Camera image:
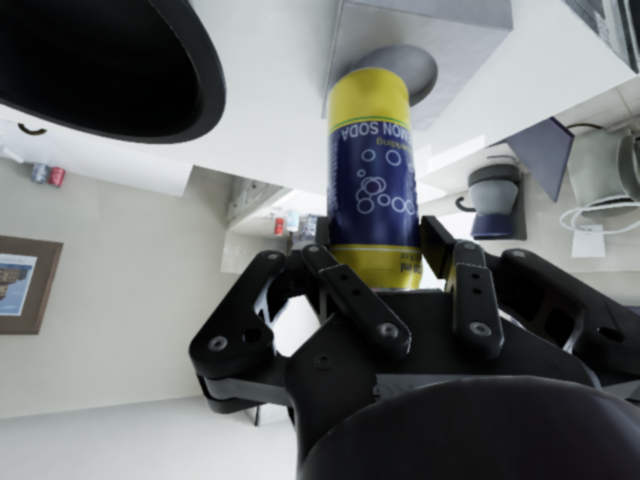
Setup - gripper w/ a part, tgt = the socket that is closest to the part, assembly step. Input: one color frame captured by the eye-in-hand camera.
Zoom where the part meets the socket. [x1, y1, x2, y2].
[190, 0, 530, 340]
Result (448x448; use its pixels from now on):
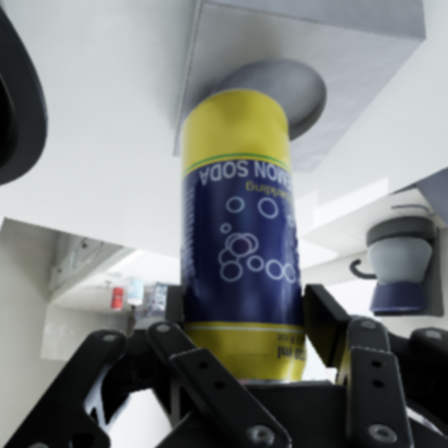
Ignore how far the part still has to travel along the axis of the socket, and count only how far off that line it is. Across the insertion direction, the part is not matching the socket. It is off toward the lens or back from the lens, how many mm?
Back from the lens, 4.1 mm.
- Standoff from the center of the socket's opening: 4.3 mm
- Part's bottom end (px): x=232, y=125
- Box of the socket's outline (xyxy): [205, 57, 326, 149]
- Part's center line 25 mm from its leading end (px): x=233, y=164
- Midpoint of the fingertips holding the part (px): x=239, y=300
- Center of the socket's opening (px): x=263, y=110
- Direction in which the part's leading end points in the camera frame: [0.01, -0.97, 0.24]
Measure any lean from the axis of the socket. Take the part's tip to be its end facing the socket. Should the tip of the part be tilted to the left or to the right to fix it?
The tip should be tilted to the right.
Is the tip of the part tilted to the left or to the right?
The tip is tilted to the left.
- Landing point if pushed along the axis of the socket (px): x=232, y=119
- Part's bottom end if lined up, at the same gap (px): x=263, y=117
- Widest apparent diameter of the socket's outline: 123 px
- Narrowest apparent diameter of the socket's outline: 88 px
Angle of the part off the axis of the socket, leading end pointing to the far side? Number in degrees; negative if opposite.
2
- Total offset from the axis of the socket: 17.4 mm
